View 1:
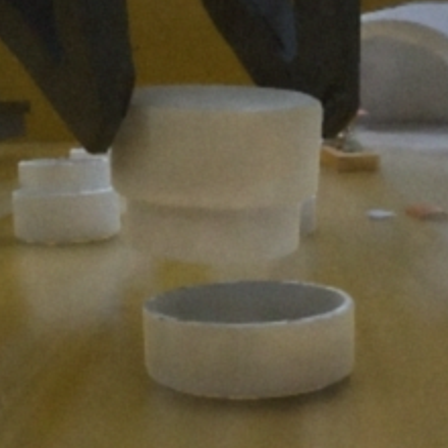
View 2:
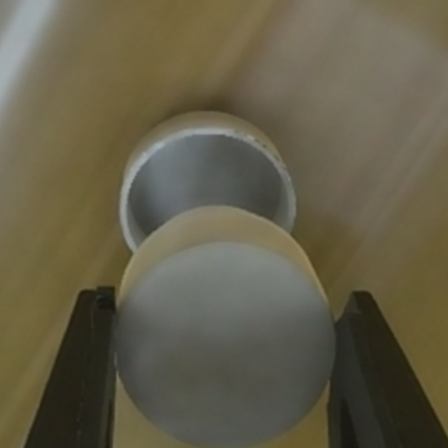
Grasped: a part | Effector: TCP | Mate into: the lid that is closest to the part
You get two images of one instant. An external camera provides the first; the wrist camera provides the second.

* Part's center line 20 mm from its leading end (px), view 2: (223, 336)
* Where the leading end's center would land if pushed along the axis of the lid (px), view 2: (212, 258)
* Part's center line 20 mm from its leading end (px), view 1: (215, 120)
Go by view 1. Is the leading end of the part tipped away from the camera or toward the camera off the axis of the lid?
Away
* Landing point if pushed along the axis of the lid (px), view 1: (213, 290)
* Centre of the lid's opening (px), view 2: (207, 210)
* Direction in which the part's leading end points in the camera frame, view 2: [0.01, -0.12, 0.99]
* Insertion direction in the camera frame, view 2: [-0.01, -0.24, 0.97]
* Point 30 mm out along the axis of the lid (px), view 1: (242, 111)
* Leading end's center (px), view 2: (216, 282)
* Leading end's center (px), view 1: (211, 240)
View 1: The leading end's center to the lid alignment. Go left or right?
Right
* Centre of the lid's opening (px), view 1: (247, 300)
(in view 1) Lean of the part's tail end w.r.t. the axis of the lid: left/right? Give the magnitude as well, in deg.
Right, 3.8 deg
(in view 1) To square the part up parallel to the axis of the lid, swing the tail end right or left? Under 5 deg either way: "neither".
neither
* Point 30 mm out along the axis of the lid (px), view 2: (219, 297)
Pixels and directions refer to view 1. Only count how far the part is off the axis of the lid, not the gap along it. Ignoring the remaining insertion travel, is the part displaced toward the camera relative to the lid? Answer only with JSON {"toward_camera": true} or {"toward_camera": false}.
{"toward_camera": false}
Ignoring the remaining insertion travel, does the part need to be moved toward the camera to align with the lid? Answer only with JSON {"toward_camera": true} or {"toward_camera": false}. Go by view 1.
{"toward_camera": true}
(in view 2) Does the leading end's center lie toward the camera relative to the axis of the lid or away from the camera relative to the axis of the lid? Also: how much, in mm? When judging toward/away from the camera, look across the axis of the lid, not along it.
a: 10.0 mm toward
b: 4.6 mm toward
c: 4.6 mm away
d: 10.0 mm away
d
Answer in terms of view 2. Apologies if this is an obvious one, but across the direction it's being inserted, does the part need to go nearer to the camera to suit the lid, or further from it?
nearer
